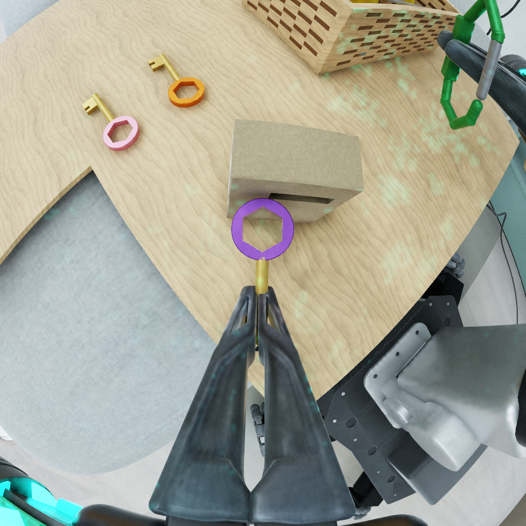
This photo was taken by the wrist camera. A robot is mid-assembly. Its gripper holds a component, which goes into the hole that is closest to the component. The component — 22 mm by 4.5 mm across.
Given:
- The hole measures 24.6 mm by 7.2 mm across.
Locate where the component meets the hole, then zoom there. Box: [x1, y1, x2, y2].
[150, 110, 410, 370]
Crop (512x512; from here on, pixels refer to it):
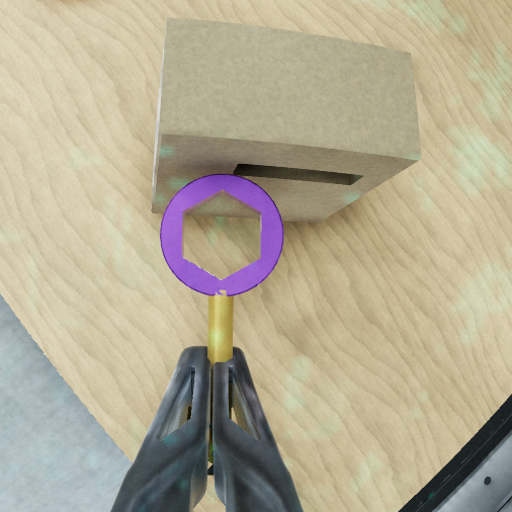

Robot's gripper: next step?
Tilt the component's back end 7° towards the camera, pivoting on its leading end. Twist it 10° clockwise, as seen from its back end. Shift the component 14 mm right and 5 mm away from the camera. Then push it straight in.

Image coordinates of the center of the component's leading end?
(223, 175)

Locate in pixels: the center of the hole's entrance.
(298, 174)

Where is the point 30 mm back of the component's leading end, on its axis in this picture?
(219, 340)

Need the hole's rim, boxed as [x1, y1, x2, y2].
[231, 163, 364, 185]

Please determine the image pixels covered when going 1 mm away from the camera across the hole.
1.6

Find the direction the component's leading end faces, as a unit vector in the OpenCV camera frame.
[0.02, -1.00, -0.05]

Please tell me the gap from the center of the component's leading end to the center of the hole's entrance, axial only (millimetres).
2 mm

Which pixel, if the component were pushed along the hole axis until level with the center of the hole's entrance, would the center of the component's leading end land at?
(223, 165)
